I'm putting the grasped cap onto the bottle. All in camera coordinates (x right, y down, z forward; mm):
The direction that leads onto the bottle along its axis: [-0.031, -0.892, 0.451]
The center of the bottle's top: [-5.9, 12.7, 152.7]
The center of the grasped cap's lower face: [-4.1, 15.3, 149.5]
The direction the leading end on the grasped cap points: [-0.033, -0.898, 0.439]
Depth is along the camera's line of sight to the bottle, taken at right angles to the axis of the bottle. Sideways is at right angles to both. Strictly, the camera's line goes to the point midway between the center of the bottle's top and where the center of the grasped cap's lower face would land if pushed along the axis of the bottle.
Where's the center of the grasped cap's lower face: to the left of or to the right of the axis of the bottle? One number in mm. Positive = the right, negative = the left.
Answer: 2

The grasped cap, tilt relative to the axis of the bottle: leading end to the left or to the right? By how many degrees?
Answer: 0 degrees

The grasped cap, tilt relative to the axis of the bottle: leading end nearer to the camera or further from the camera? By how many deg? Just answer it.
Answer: Nearer, 1 degree

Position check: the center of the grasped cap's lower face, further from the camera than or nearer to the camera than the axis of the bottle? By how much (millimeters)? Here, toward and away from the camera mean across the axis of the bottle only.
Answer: Nearer, 2 mm
